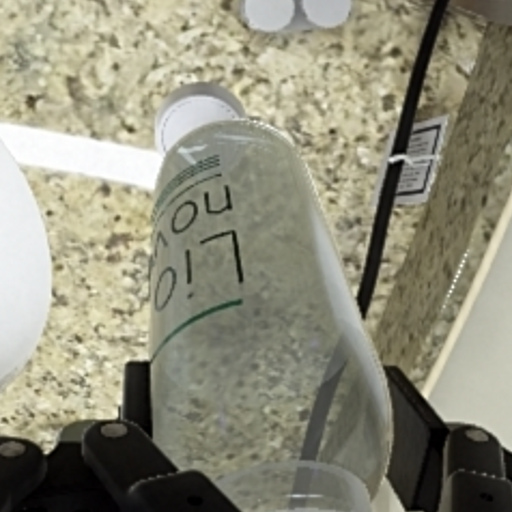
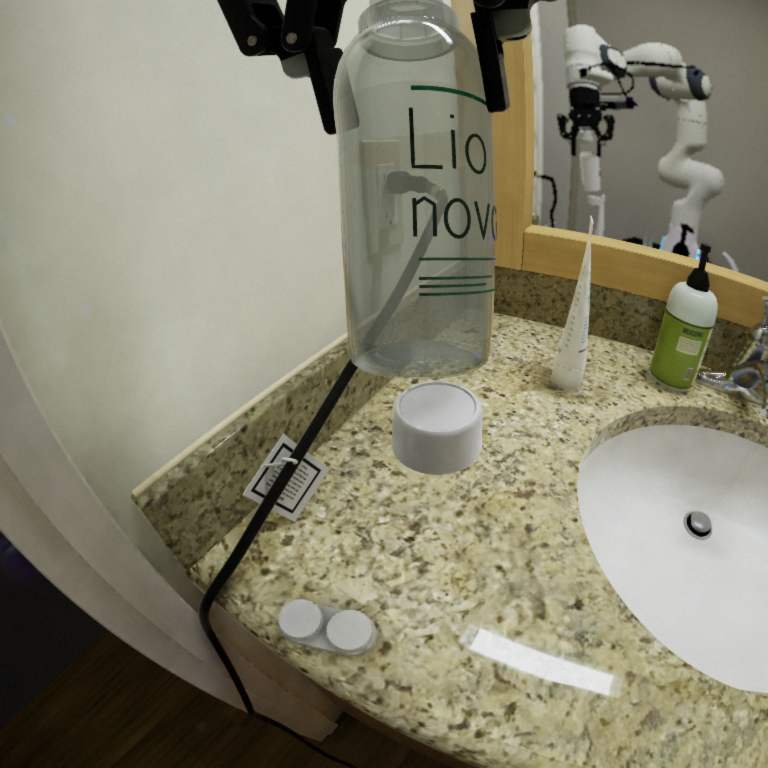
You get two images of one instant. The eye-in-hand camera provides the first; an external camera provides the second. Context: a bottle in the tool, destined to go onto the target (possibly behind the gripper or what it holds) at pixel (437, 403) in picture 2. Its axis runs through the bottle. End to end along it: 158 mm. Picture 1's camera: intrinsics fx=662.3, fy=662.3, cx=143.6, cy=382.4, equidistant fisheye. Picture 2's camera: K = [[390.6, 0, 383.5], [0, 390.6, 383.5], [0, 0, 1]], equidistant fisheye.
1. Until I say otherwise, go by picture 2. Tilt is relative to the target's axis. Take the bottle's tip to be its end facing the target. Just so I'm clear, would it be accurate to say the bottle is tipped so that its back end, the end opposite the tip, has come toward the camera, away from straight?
No
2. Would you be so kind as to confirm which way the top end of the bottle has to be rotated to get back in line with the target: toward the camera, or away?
Toward
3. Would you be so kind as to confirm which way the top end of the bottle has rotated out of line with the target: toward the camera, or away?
Away
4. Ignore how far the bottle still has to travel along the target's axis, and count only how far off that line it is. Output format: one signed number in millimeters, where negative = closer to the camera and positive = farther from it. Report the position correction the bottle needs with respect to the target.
-17
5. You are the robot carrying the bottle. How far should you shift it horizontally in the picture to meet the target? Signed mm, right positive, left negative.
+7 mm
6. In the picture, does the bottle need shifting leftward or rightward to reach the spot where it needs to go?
It needs shifting rightward.
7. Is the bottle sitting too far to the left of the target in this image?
Yes
